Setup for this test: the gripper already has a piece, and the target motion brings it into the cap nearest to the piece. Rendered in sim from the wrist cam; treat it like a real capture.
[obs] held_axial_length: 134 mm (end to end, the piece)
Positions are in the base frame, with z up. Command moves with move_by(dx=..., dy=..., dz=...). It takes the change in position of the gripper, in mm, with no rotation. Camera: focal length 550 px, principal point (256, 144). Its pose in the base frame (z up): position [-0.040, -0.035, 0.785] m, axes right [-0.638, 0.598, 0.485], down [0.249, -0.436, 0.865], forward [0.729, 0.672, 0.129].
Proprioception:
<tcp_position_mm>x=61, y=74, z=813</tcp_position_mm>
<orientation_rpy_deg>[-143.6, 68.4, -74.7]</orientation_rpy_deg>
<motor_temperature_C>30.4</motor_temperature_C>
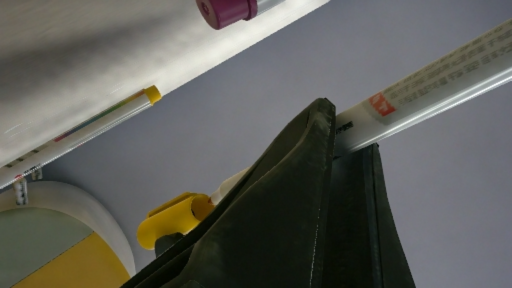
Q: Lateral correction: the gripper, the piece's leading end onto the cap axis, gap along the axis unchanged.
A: move_by(dx=0, dy=-3, dz=1)
